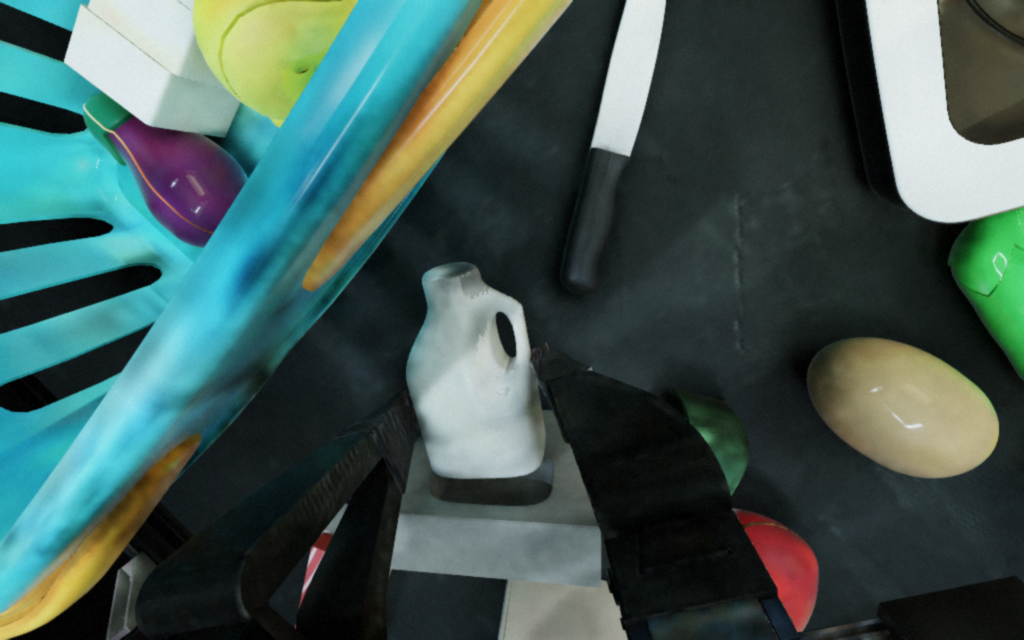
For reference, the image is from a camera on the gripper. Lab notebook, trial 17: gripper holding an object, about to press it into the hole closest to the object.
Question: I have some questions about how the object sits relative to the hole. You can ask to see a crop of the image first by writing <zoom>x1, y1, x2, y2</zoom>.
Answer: <zoom>240, 200, 650, 610</zoom>
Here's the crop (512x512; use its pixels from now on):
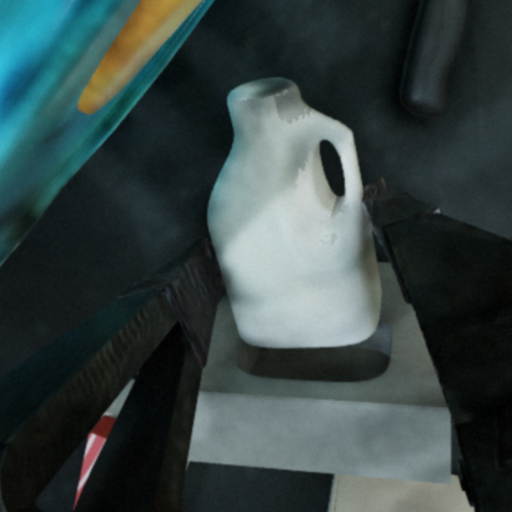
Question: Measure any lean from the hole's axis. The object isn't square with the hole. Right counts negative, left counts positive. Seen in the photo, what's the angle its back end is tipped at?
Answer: 7°
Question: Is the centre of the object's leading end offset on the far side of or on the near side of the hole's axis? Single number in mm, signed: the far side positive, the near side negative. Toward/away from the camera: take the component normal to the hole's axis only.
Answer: +5.3
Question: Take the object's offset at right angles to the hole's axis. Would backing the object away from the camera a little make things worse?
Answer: Yes
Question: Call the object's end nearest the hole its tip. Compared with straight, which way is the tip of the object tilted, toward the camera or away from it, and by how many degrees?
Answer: Away from the camera, 7°
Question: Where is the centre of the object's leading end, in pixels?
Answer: (312, 315)
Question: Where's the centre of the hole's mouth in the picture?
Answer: (316, 344)
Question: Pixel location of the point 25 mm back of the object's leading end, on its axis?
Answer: (297, 244)
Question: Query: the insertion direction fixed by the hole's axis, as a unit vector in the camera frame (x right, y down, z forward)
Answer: [0.06, 0.96, 0.26]
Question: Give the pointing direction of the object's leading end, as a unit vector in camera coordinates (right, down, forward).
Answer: [0.16, 0.91, 0.38]
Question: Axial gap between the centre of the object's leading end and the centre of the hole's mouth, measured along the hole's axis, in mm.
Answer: 6.3 mm
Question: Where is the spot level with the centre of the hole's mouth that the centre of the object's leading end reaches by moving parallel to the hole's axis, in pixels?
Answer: (314, 333)
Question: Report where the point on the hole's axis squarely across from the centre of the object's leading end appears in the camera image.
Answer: (315, 325)
